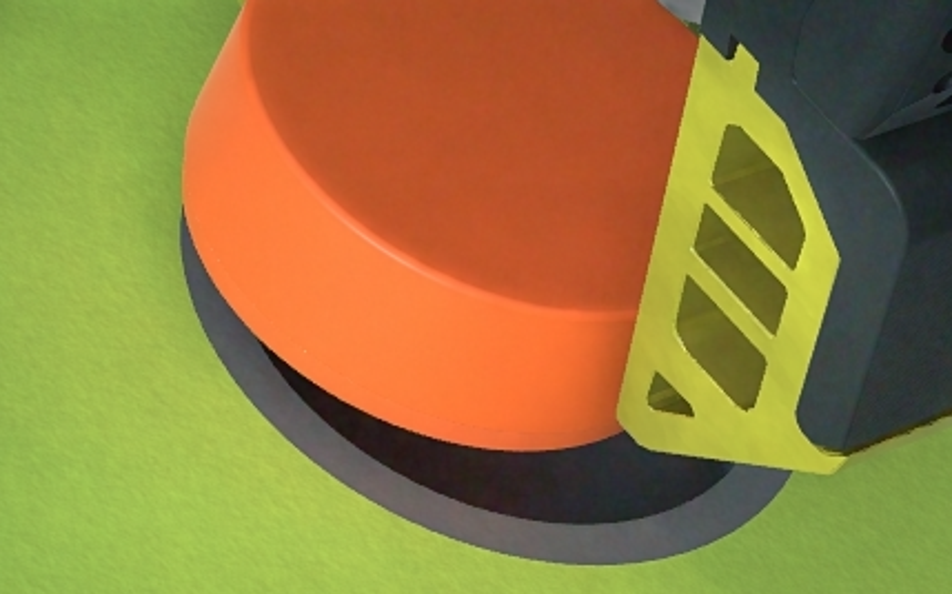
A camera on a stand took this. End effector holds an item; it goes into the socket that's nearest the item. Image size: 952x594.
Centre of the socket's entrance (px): (502, 304)
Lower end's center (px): (442, 245)
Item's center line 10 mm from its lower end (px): (480, 170)
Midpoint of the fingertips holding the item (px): (478, 214)
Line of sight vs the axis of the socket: 48 degrees
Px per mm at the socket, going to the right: 11.0
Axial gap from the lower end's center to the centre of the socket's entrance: 3.0 mm
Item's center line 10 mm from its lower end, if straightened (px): (479, 171)
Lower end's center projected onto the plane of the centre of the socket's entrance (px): (431, 268)
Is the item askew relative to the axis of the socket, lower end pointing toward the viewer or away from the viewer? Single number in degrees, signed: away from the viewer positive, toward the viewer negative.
-1
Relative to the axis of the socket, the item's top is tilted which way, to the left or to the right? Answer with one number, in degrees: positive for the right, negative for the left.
0
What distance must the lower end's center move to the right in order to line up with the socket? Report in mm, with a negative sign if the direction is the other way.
7.3
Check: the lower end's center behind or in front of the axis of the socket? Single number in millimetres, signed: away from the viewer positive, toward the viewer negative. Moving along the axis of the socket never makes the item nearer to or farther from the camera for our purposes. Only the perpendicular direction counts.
0.2
